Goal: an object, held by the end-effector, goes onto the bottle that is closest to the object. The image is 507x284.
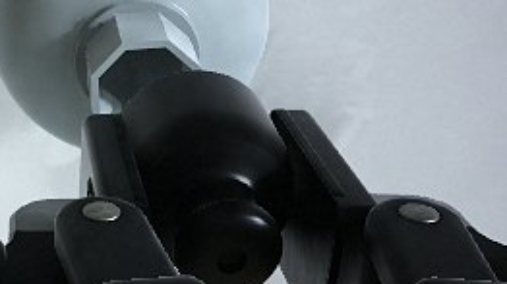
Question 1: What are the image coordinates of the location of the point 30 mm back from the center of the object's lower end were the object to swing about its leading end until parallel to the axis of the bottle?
[219, 230]
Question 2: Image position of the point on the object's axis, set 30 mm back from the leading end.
[222, 235]
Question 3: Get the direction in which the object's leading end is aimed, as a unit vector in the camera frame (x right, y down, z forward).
[0.00, -0.51, 0.86]
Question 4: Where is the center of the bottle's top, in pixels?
[146, 92]
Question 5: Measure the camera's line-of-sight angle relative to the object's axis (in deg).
30 degrees
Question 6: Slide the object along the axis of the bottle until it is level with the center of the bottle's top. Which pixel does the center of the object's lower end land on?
[171, 90]
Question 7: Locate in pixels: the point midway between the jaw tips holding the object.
[189, 161]
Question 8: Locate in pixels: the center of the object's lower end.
[188, 139]
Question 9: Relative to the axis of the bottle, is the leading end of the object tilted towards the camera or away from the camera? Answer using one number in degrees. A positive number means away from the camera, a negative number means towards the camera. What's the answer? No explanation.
-2
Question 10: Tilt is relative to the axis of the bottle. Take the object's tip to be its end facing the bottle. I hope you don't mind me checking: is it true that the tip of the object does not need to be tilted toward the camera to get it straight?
Yes
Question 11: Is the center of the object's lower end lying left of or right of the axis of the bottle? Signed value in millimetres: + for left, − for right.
-5
